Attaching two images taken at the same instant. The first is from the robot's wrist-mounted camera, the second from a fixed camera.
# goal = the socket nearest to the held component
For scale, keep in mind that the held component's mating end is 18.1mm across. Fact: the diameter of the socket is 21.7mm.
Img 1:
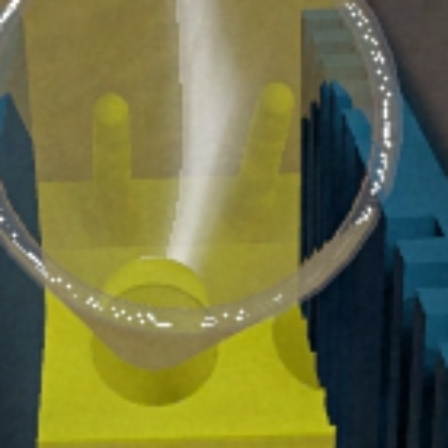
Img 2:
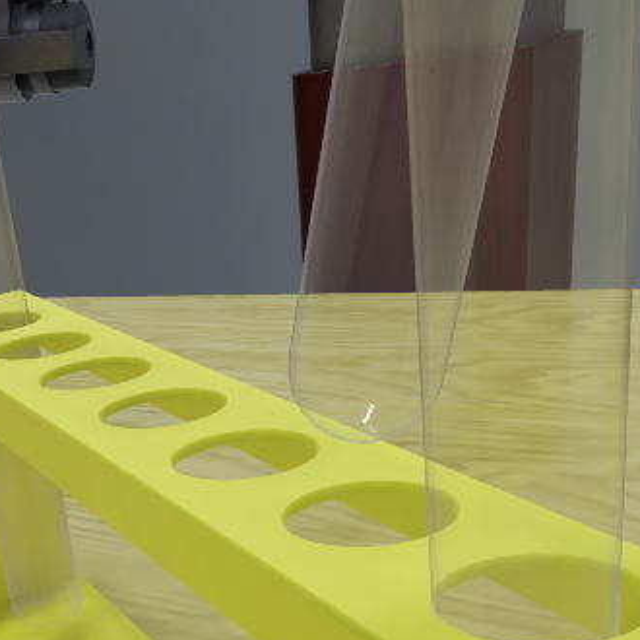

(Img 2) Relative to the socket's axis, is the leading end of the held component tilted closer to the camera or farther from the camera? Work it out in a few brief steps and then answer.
If it were straight, the held component would be seen about 71° from end-on
It's seen about 78° from end-on
Its rear end leans 78 - 71 = 7° farther from the camera, so its leading end points closer to the camera
=> Closer
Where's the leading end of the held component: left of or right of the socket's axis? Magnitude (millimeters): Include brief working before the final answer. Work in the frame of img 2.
Leading end at [352, 440], socket at [369, 511]
Gap along the axis ≈ 10.0 mm
Pushed straight in, it lands at [355, 517]
Its miss has a component of 14.0 px left
Scale that way ≈ 8.08 px/mm
Offset = 14.0 / 8.08 = 1.7 mm
=> 1.7 mm left
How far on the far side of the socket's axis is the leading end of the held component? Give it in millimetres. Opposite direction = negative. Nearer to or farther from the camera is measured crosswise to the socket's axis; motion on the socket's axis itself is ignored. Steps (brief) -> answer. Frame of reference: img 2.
Img 2: leading end at [352, 440], socket at [369, 511]
Img 1: leading end at [153, 315], socket at [154, 343]
Let g be the gap along the axis, d the offset away from img 2's camera, and s the offset to the right in img 2
s ≈ -1.7 mm
In img 2 it looks 8.8 mm out along the axis: 0.93 g + 0.37 d = 8.8
In img 1 it looks -0.6 mm across the axis (right is positive): 0.91 d - 0.42 s = -0.6
Solving: g = 10.0 mm, d = -1.4 mm
=> -1.4
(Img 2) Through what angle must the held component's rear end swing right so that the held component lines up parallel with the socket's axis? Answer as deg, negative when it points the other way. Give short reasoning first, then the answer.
Leading end at [352, 440]
20 mm back along its center line: [383, 271]
If it were straight, that would be at [345, 273]
The difference has a component of 38.4 px right
At about 8.92 px/mm, that's 38.4 / 8.92 = 4.3 mm
Its rear end leans asin(4.3 / 20) = 12° that way, so its leading end points left
=> -12
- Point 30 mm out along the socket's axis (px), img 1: [159, 292]
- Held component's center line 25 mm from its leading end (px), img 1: [154, 307]
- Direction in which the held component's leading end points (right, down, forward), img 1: [0.01, 0.12, 0.99]
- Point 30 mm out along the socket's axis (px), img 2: [360, 269]
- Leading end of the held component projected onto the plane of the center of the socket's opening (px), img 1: [152, 331]
